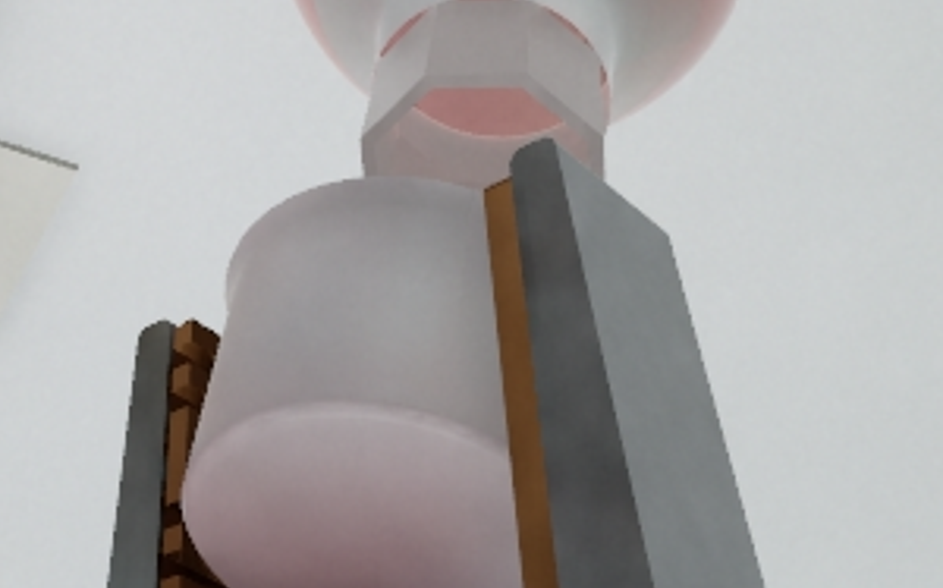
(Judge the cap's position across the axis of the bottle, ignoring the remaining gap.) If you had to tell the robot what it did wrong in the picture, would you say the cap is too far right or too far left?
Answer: I'd say it's too far left.
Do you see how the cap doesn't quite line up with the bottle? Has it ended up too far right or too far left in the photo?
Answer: It's ended up too far left.
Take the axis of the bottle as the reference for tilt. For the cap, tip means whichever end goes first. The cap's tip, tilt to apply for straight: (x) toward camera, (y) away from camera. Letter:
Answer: y
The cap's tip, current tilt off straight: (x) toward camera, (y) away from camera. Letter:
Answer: x
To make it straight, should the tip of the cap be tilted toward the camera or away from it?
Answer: The tip should be tilted 13.5° away from the camera.
